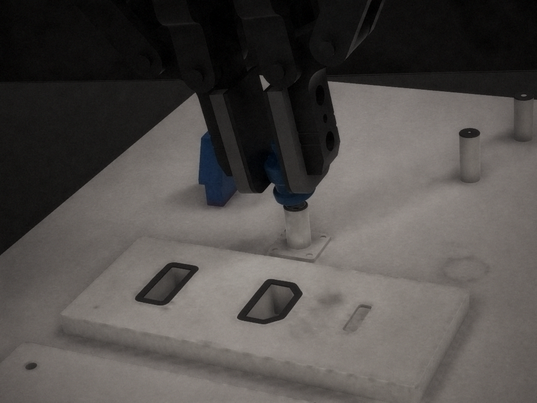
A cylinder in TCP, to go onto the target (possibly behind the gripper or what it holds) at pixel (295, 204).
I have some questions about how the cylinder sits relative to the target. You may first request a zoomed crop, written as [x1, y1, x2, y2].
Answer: [250, 140, 350, 240]
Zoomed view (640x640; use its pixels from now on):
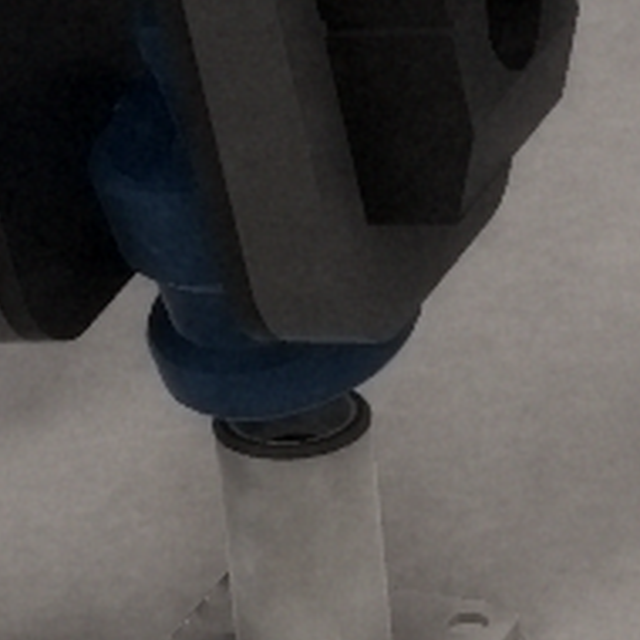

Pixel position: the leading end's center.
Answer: (294, 338)

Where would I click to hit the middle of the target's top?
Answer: (290, 412)

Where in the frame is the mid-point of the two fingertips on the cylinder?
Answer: (197, 140)

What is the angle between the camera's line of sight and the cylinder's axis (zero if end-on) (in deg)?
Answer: 54.4 degrees

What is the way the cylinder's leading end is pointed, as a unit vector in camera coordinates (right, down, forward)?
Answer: [0.32, 0.75, 0.58]

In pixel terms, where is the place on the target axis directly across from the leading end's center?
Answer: (285, 360)

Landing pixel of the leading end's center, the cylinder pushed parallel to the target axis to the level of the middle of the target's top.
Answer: (299, 390)

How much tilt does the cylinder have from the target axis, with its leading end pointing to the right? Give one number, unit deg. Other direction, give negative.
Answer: +13.5

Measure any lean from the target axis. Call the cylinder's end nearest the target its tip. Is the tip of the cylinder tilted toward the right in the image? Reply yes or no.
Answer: yes

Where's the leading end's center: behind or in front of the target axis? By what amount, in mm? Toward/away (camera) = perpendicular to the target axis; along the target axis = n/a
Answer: behind, 2.4 mm

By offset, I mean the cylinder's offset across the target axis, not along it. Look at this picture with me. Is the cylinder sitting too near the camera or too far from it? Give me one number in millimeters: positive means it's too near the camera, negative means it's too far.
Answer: -2.4 mm

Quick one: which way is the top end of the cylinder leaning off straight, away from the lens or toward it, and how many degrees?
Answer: Toward the lens, 9.0°

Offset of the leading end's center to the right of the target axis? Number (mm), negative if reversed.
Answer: +0.6
